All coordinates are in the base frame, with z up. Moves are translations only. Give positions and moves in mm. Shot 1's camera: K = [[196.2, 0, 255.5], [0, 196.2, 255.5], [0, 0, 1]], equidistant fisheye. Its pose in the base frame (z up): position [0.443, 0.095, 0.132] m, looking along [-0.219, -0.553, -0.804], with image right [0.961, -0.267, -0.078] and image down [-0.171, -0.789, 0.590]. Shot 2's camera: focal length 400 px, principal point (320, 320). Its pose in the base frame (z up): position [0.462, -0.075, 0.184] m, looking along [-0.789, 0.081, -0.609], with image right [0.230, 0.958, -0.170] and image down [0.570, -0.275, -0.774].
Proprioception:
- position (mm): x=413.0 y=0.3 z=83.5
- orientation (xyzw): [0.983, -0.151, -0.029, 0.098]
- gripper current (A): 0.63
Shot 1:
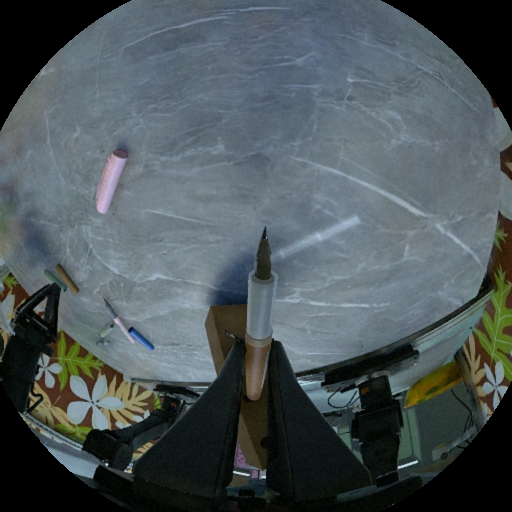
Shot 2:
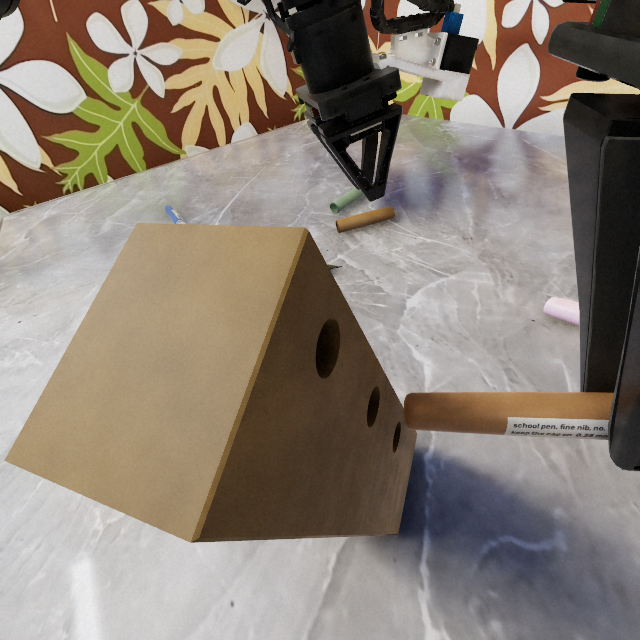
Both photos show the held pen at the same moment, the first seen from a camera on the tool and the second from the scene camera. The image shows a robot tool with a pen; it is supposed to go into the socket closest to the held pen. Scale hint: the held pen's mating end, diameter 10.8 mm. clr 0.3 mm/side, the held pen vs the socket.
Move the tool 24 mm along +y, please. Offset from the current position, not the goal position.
x=0.0 y=24.0 z=0.0
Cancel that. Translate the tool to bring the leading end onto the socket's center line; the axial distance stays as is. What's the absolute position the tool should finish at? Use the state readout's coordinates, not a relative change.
x=413.1 y=0.2 z=82.7
